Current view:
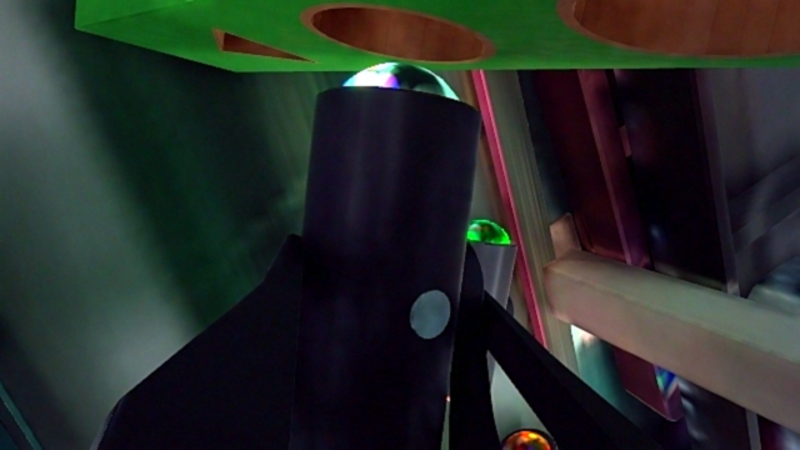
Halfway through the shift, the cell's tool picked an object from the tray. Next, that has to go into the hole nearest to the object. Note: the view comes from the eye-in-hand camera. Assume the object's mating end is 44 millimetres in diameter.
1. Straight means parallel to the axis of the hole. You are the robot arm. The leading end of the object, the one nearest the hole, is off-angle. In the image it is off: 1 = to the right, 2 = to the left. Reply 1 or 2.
2

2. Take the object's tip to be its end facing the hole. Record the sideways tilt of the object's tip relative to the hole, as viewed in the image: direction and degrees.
Left, 2°

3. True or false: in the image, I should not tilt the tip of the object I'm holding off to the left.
True

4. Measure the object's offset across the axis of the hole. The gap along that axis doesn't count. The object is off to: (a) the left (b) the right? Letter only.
b

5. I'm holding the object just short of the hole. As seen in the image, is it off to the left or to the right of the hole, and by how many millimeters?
To the right, 3 mm

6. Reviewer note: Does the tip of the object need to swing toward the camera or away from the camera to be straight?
The tip needs to swing 4° toward the camera.

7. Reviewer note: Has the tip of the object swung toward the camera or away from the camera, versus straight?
The tip has swung 4° away from the camera.

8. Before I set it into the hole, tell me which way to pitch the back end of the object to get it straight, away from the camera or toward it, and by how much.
Away from the camera by 4°
